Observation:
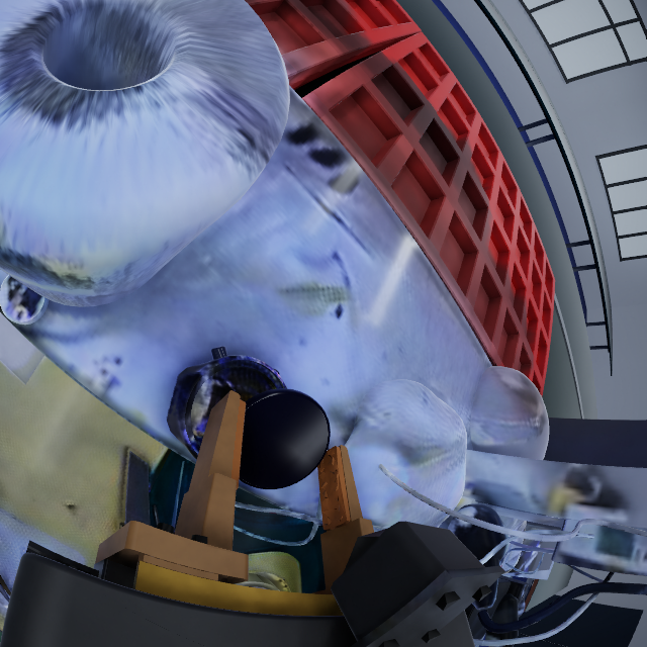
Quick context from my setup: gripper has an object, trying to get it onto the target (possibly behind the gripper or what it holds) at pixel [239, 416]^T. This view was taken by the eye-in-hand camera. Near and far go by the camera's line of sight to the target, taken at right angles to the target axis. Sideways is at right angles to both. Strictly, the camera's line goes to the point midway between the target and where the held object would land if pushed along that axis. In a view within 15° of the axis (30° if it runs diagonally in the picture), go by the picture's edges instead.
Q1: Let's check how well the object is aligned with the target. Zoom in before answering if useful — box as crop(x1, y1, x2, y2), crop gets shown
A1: crop(140, 310, 370, 540)
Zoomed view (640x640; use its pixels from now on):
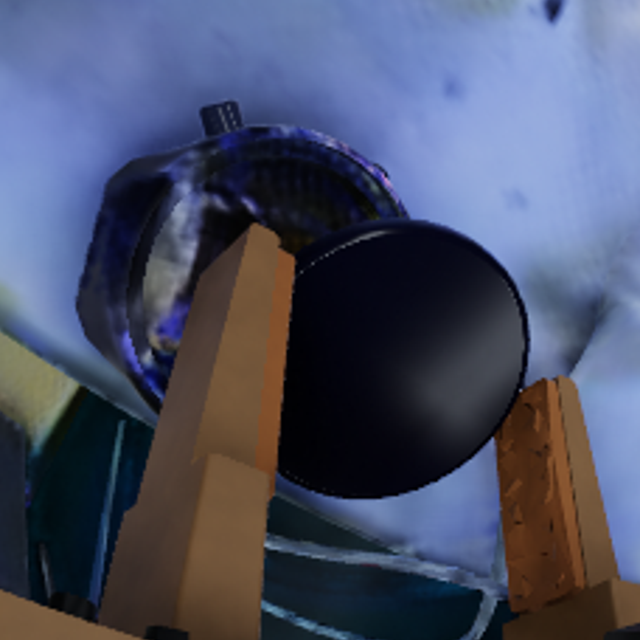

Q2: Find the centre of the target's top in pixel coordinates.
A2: [278, 296]

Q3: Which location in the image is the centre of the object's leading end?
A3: [383, 364]

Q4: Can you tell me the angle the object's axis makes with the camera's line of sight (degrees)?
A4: 33 degrees

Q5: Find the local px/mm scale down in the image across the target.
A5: 7.0

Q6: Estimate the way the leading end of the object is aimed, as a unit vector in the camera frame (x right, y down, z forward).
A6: [-0.44, -0.14, 0.89]

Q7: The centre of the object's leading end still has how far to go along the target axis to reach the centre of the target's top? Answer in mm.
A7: 7.8 mm

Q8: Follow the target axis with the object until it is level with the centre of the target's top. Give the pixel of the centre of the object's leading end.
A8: [357, 352]

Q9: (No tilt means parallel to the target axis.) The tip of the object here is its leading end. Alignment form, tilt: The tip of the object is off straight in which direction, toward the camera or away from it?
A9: The tip is off straight by 4° away from the camera.

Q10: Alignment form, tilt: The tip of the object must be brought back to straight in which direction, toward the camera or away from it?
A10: The tip must be brought back 4° toward the camera.

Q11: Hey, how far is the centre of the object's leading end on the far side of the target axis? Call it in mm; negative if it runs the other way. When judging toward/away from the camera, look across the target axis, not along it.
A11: 15.7

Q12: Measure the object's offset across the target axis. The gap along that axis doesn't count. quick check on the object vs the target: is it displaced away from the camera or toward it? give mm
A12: away from the camera, 15.7 mm

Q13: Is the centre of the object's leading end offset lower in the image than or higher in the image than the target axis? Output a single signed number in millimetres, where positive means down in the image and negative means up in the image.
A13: 2.8

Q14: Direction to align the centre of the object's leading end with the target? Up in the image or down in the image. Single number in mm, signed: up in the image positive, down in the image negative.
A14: 2.8

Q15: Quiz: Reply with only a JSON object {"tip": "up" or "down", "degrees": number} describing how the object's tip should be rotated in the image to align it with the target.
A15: {"tip": "down", "degrees": 17}

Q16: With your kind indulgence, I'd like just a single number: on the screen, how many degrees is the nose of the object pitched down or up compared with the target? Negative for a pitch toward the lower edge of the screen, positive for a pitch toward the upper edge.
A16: +17°
